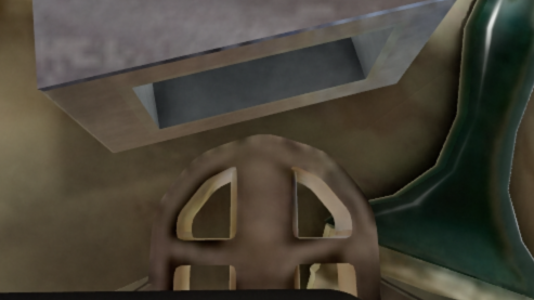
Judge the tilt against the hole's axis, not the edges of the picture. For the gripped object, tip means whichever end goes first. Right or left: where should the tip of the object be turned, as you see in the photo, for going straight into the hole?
left
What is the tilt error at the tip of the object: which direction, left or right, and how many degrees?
Right, 14°
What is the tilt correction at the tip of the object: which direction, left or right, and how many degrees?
Left, 14°
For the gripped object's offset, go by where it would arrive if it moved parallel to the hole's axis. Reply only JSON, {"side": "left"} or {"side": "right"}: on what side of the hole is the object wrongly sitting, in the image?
{"side": "left"}
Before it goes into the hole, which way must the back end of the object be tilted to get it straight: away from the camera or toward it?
The back end must be tilted 3° toward the camera.
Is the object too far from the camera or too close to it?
Too far from the camera, by 34 mm.
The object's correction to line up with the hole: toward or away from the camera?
Toward
